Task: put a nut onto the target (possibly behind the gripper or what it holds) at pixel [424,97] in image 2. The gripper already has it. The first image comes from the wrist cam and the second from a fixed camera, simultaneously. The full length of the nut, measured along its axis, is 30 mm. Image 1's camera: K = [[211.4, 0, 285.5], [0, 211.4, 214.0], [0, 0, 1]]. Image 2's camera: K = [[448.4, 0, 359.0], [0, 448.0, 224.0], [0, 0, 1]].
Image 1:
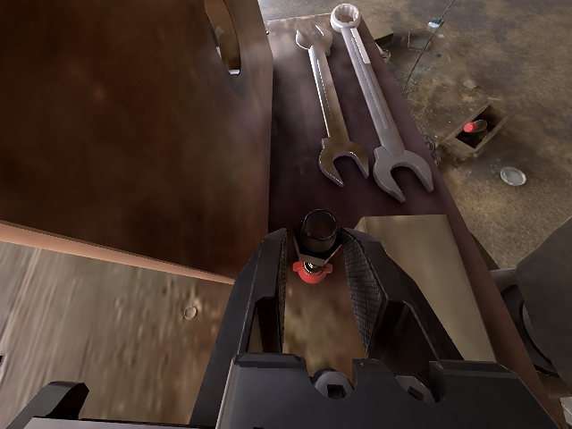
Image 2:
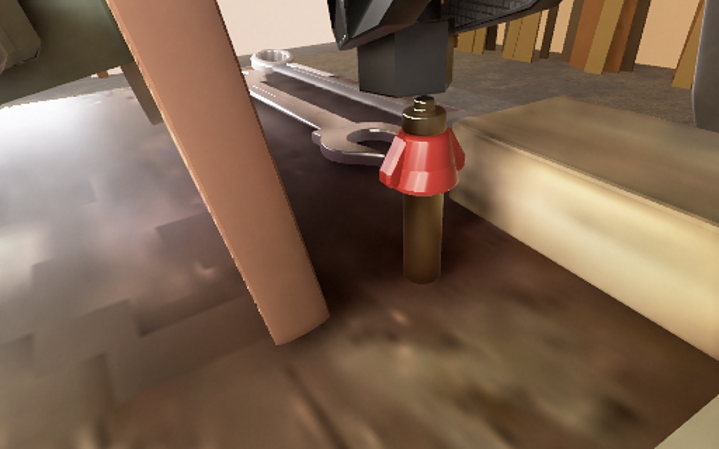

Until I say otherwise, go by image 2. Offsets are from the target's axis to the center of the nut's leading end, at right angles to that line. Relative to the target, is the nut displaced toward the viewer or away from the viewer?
Away from the viewer
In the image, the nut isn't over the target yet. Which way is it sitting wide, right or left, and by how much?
Left, 4.4 mm
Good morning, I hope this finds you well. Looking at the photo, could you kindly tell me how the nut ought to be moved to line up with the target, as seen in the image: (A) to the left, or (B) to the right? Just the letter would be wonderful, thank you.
B
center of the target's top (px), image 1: (314, 262)
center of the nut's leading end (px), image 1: (315, 244)
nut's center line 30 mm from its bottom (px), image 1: (320, 224)
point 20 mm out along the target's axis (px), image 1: (316, 253)
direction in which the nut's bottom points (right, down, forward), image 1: [0.04, 0.42, 0.91]
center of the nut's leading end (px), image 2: (406, 87)
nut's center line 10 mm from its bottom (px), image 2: (406, 45)
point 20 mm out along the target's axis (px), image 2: (425, 5)
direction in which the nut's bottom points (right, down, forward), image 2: [0.05, 0.88, 0.48]
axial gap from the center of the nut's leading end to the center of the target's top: 0.6 mm
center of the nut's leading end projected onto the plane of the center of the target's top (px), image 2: (406, 89)
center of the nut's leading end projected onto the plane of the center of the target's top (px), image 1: (315, 245)
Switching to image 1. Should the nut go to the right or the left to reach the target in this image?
The left
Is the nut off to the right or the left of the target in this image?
The right
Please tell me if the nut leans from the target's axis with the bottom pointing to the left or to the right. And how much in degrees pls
left, 1°
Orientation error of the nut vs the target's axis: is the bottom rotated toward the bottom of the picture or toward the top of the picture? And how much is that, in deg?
down, 1°
